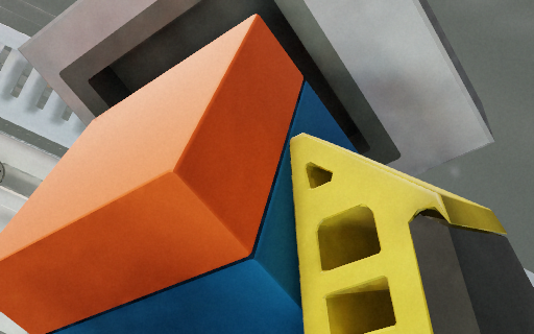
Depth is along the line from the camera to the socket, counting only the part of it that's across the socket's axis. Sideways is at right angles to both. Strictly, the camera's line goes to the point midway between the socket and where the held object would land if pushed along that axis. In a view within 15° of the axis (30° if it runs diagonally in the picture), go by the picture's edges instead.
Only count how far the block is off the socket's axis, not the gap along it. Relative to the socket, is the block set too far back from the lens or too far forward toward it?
Too far back from the lens, 2.5 mm.
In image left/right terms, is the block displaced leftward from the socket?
No
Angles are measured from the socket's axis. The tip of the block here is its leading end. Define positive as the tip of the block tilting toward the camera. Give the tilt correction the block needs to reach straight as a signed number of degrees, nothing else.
-5
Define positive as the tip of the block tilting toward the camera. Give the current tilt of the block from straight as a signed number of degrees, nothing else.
5
